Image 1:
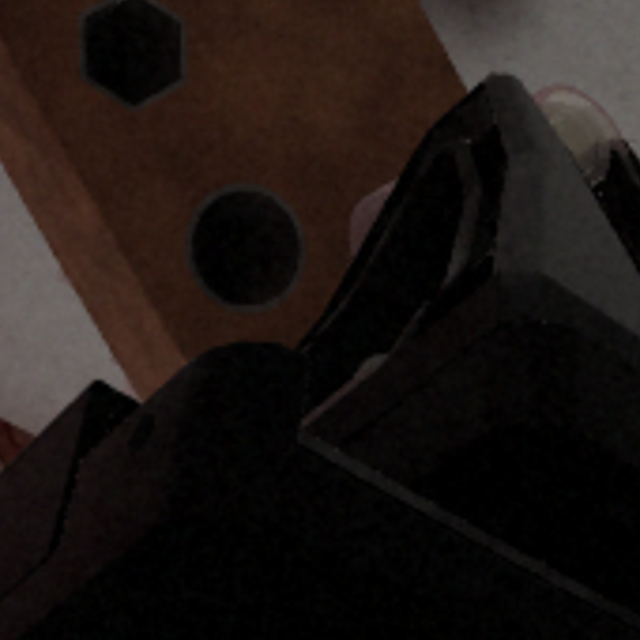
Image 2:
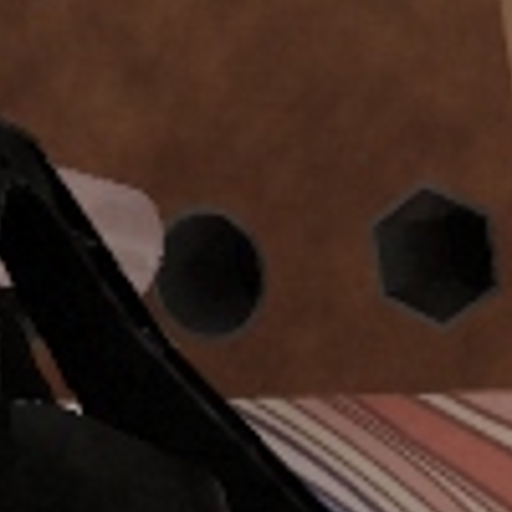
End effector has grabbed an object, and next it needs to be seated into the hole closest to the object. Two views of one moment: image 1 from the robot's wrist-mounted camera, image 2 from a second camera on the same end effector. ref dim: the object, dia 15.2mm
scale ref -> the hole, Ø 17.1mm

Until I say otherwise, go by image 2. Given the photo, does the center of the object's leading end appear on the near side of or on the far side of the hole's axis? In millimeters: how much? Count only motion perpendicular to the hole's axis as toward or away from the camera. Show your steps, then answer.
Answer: Image 2: leading end at (115, 247), hole at (206, 274)
Image 1: leading end at (396, 246), hole at (246, 247)
Let g be the gap along the axis, d the offset away from image 2's camera, and s the offset downward in image 2
s ≈ -5.1 mm
In image 2 it looks 10.3 mm out along the axis: 0.54 g + 0.84 d + 0.02 s = 10.3
In image 1 it looks 5.7 mm across the axis (down is positive): -0.96 d + 0.28 s = 5.7
Solving: g = 30.8 mm, d = -7.4 mm
So: 7.4 mm to the near side
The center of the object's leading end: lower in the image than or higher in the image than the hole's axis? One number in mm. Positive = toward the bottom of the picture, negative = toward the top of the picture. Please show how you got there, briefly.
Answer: Leading end at (115, 247), hole at (206, 274)
Gap along the axis ≈ 31.0 mm
Pushed straight in, it lands at (246, 230)
Its miss has a component of 37.5 px toward the top of the picture
Scale that way ≈ 7.29 px/mm
Offset = 37.5 / 7.29 = 5.1 mm
So: -5.1
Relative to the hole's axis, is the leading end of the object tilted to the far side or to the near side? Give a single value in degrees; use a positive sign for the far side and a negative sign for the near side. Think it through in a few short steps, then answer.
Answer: Leading end at (115, 247)
10 mm back along its center line: (59, 233)
If it were straight, that would be at (66, 254)
The difference has a component of 6.0 px to the far side
At about 6.74 px/mm, that's 6.0 / 6.74 = 0.9 mm
Its back end leans asin(0.9 / 10) = 5° that way, so its leading end points to the near side
So: -5
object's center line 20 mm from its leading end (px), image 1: (491, 193)
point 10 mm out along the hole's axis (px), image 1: (273, 239)
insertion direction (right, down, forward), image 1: [-0.54, 0.10, 0.84]
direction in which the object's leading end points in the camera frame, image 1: [-0.65, 0.31, 0.70]
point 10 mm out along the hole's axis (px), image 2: (167, 281)
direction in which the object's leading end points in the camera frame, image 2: [0.74, 0.25, 0.63]
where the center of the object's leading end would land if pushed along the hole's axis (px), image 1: (299, 271)
